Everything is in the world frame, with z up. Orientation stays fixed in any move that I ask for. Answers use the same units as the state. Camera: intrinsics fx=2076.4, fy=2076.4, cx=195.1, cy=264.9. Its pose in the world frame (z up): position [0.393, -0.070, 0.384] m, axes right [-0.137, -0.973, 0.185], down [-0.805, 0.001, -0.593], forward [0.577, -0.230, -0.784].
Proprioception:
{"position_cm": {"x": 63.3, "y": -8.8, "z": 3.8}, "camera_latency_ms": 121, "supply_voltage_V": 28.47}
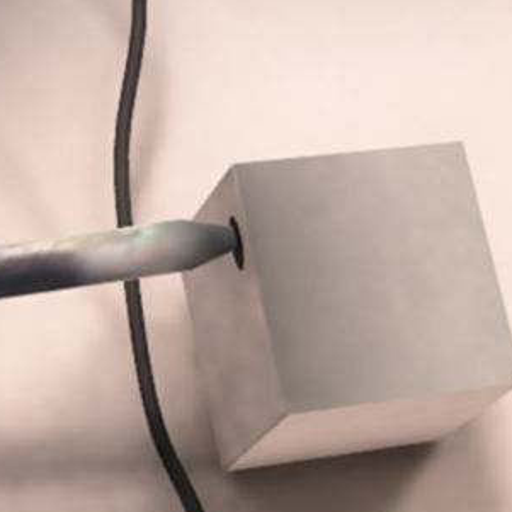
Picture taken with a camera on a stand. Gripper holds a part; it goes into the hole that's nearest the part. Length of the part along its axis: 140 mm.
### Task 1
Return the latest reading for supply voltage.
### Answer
28.47 V
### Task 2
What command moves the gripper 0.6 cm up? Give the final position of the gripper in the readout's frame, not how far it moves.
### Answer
{"x": 63.3, "y": -8.8, "z": 4.4}
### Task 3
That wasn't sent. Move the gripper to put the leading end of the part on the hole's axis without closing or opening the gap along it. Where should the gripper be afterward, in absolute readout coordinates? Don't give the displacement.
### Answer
{"x": 63.6, "y": -8.8, "z": 3.2}
